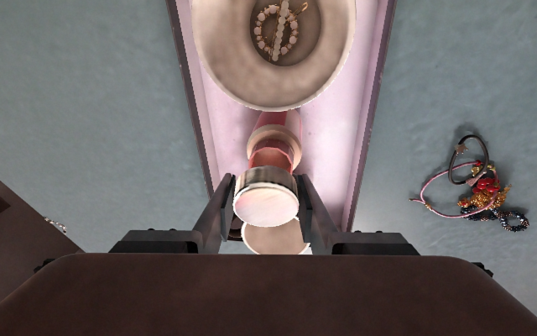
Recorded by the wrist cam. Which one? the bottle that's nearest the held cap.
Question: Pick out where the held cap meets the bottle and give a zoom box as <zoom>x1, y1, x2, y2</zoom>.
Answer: <zoom>220, 120, 330, 230</zoom>
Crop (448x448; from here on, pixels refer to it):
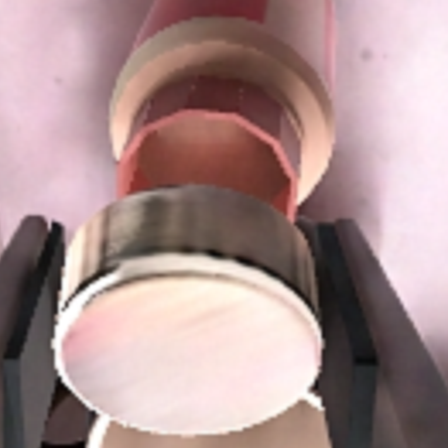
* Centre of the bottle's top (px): (205, 192)
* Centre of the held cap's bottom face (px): (189, 270)
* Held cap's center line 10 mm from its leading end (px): (189, 317)
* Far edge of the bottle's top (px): (189, 265)
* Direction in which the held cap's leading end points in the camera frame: [0.01, -0.69, 0.73]
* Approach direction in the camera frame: [0.12, -0.52, 0.85]
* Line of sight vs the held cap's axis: 48°
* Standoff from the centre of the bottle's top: 26.0 mm
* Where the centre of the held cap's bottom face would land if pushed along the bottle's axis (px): (207, 190)
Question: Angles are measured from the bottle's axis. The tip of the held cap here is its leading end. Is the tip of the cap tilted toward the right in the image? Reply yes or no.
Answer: no
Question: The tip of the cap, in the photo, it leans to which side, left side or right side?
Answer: left
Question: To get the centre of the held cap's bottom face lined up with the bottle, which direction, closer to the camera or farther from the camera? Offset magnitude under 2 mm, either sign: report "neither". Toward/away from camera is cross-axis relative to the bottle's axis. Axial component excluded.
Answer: neither
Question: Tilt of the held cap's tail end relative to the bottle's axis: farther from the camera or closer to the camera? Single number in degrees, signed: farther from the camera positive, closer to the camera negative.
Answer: 11
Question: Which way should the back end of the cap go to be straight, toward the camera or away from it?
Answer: Toward the camera, by 11°.
